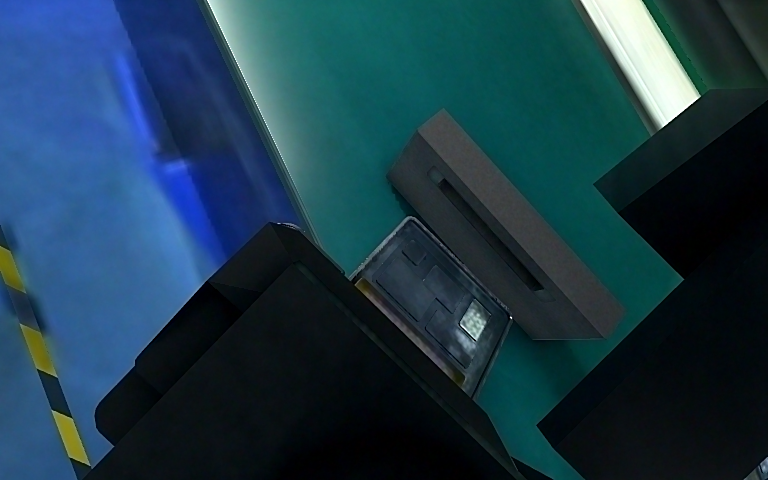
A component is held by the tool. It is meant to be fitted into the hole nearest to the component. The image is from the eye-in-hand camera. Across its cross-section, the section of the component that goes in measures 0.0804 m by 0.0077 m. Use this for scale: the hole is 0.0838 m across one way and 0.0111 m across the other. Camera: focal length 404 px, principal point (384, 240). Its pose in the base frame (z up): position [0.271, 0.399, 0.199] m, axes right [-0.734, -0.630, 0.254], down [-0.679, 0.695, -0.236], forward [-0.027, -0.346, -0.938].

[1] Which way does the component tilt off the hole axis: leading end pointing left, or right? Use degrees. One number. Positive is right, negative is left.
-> -7
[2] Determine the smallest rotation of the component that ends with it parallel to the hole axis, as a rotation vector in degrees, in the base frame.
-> [-20, 2, -4]
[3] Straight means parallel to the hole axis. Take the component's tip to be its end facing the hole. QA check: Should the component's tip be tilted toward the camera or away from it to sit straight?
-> The tip should be tilted 19° toward the camera.
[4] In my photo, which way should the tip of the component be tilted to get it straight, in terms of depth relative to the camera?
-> Toward the camera
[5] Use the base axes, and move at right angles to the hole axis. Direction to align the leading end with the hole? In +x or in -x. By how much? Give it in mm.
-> +x, 0.4 mm
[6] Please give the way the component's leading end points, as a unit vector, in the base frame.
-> [-0.03, -0.94, -0.34]
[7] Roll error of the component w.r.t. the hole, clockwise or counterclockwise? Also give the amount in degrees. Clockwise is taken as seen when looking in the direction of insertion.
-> counterclockwise, 1°
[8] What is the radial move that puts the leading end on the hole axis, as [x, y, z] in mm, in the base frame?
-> [0.4, 0.0, 0.2]
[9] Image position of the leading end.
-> (460, 266)
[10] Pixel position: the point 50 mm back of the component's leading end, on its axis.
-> (416, 330)
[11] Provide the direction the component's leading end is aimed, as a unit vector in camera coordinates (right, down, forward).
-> [0.53, -0.55, 0.64]
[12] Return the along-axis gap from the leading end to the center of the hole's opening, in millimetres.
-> 26.8 mm
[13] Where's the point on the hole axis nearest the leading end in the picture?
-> (459, 266)
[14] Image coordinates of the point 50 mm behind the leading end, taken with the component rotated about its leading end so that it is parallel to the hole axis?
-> (397, 331)
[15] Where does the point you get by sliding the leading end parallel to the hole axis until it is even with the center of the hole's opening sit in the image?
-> (489, 236)
